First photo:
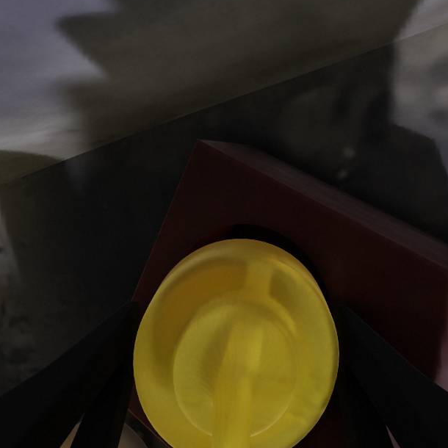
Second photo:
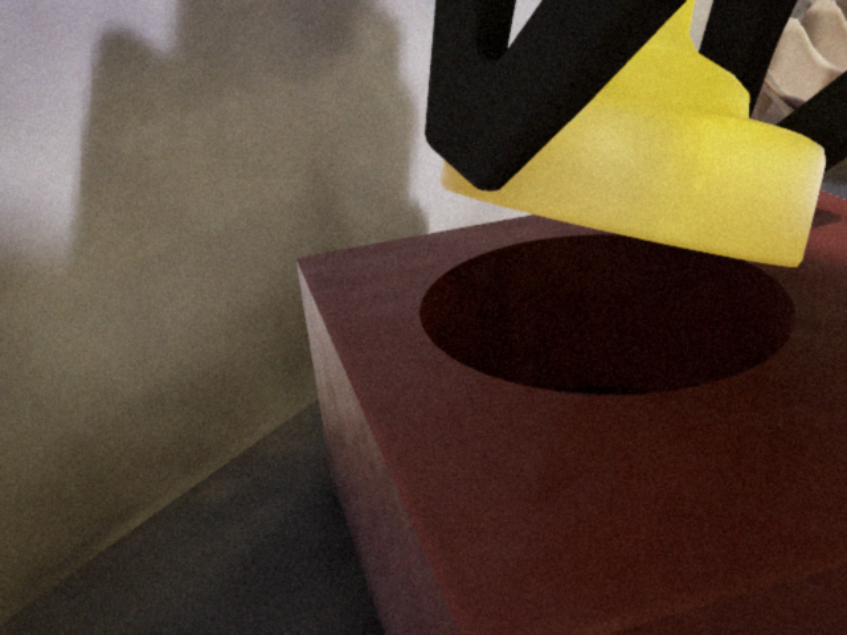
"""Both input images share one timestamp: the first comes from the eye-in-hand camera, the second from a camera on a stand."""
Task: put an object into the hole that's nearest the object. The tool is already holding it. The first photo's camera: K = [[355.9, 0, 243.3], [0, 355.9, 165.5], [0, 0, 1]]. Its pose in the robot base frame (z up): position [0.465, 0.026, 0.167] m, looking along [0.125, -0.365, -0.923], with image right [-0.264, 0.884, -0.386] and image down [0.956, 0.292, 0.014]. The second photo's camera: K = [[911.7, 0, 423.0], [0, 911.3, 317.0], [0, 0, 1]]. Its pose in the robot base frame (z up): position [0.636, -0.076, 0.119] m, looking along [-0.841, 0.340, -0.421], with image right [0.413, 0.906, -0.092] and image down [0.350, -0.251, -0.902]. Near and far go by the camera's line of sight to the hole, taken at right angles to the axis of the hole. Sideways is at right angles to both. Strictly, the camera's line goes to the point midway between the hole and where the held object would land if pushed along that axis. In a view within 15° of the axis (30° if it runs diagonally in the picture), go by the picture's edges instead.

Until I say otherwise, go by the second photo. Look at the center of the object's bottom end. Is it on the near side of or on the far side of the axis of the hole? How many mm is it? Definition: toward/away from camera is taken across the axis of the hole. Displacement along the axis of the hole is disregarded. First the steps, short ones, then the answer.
The second photo: leading end at (611,224), hole at (599,300)
The first photo: leading end at (237,331), hole at (245,312)
Let g be the gap along the axis, d the offset away from the second photo's camera, and s the offset to the right in the second photo
s ≈ 2.0 mm
In the second photo it looks 11.5 mm out along the axis: 0.91 g + 0.41 d = 11.5
In the first photo it looks 5.4 mm out along the axis: 0.53 g - 0.84 d + 0.14 s = 5.4
Solving: g = 12.0 mm, d = 1.5 mm
Answer: 1.5 mm to the far side
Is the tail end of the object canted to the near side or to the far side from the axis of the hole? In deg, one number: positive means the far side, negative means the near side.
17
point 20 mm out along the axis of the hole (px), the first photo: (218,340)
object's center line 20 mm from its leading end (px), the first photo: (235,372)
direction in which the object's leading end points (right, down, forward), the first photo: [0.01, -0.02, 1.00]
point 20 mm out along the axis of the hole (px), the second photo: (598,176)
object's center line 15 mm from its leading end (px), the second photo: (636,125)
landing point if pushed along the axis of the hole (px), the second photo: (612,296)
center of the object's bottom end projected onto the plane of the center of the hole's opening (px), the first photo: (252,315)
